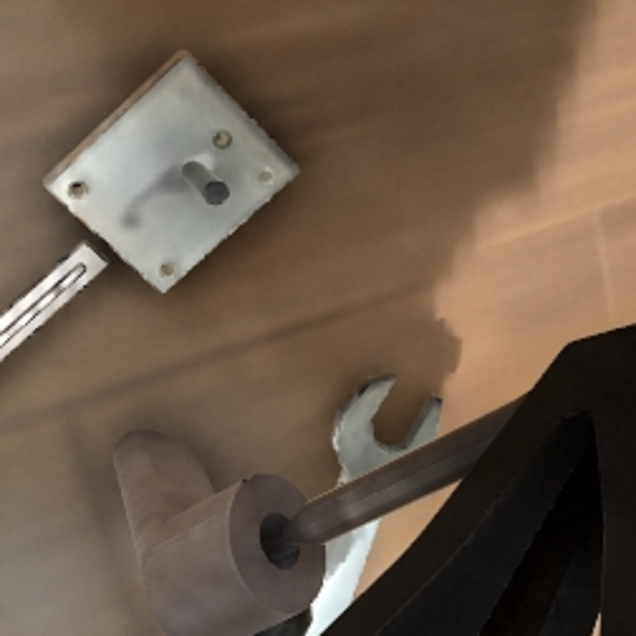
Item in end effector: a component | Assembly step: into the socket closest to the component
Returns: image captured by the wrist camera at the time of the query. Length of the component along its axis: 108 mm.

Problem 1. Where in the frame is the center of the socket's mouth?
(280, 540)

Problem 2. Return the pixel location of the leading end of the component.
(289, 535)

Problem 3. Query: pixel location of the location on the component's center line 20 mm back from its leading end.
(385, 487)

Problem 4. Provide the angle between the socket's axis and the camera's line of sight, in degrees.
51°

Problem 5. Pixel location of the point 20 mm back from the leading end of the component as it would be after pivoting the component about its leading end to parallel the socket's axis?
(390, 485)

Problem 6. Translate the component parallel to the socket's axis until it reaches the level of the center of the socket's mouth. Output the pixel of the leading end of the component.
(279, 540)

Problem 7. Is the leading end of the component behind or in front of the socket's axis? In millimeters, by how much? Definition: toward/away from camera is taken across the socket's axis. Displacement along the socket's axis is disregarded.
0.0 mm

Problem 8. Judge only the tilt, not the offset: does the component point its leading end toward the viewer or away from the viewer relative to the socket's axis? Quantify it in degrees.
Away, 4°
